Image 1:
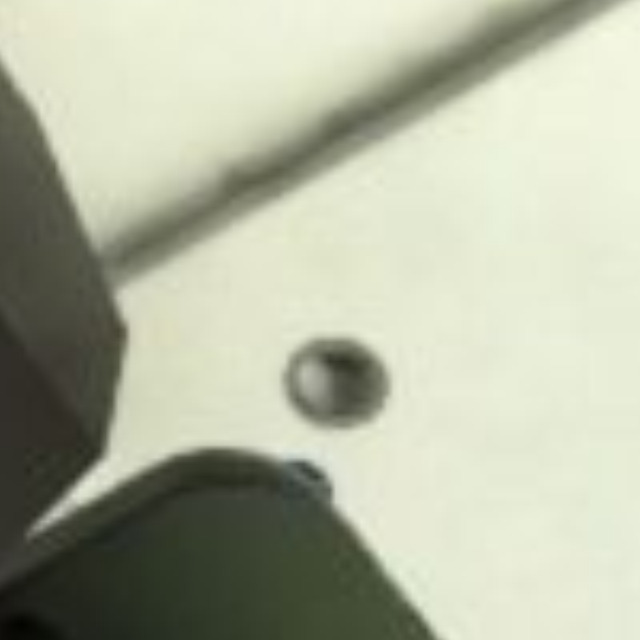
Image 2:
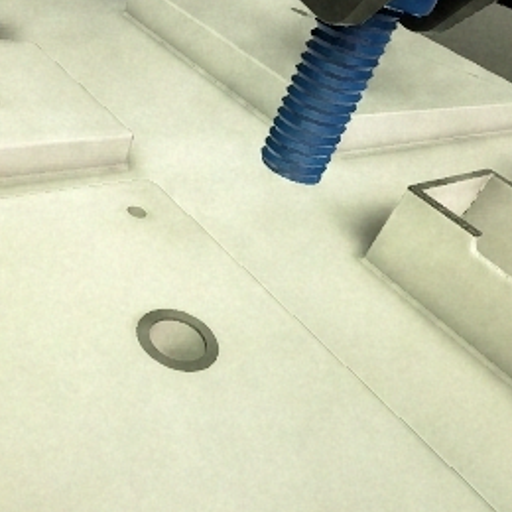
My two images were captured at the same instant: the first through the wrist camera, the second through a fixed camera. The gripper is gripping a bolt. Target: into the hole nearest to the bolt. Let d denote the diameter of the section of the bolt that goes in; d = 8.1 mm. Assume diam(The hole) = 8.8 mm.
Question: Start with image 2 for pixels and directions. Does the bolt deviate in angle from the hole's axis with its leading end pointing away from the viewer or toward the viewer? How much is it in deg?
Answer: toward, 2°

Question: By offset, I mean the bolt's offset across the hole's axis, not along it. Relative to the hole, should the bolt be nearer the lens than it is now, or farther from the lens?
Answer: Nearer

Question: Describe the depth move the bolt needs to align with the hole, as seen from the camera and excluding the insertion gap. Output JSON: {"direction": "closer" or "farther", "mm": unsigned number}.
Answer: {"direction": "closer", "mm": 3}
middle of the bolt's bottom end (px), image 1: (293, 490)
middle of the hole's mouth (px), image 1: (336, 383)
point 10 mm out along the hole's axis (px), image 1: (326, 428)
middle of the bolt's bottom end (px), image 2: (289, 166)
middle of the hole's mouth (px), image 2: (178, 338)
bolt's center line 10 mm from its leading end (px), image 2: (325, 88)
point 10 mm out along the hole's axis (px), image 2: (199, 288)
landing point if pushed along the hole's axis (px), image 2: (208, 338)
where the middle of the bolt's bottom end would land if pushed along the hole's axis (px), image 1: (326, 348)
